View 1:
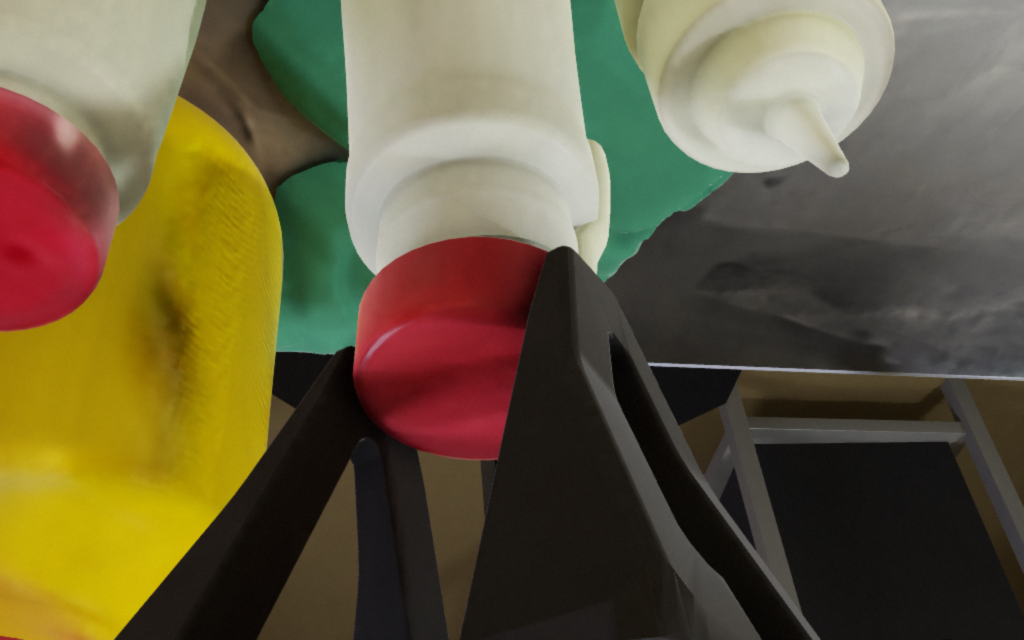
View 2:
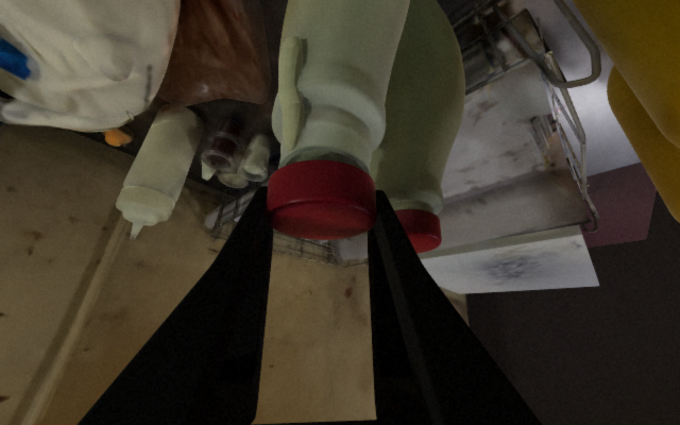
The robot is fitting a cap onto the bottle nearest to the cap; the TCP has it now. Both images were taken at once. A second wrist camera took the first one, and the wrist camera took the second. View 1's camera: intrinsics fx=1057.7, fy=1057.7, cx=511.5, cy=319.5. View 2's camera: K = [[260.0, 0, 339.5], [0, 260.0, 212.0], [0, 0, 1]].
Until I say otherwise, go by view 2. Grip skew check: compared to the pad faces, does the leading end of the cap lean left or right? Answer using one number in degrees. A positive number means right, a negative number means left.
0

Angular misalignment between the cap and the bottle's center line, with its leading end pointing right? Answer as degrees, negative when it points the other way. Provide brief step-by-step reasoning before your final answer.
Leading end at (322, 189)
10 mm back along its center line: (321, 215)
If it were straight, that would be at (320, 214)
The difference has a component of 1.6 px right
At about 2.89 px/mm, that's 1.6 / 2.89 = 0.6 mm
Its tail end leans asin(0.6 / 10) = 3° that way, so its leading end points left
Final answer: -3

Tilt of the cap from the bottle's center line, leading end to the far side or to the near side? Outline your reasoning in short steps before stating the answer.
If it were straight, the cap would be seen about 59° from end-on
It's seen about 62° from end-on
Its tail end leans 62 - 59 = 3° to the far side, so its leading end points to the near side
Final answer: near side

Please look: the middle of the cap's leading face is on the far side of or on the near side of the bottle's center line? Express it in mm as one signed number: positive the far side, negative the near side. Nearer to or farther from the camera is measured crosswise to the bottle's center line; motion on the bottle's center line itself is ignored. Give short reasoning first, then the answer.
View 2: leading end at (322, 189), bottle at (322, 176)
View 1: leading end at (479, 324), bottle at (485, 308)
Let g be the gap along the axis, d the offset away from view 2's camera, and s the offset to the right in view 2
s ≈ 0.3 mm
In view 2 it looks 4.8 mm out along the axis: 0.83 g + 0.56 d = 4.8
In view 1 it looks 2.4 mm out along the axis: 0.74 g - 0.59 d + 0.33 s = 2.4
Solving: g = 4.6 mm, d = 1.8 mm
Final answer: 1.8
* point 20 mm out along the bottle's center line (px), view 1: (494, 406)
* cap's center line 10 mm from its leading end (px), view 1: (479, 373)
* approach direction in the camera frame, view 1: [-0.08, -0.74, 0.66]
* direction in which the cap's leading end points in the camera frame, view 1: [-0.01, -0.74, 0.68]
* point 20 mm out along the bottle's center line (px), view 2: (318, 226)
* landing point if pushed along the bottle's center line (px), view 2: (323, 179)
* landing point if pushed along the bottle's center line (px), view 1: (478, 303)
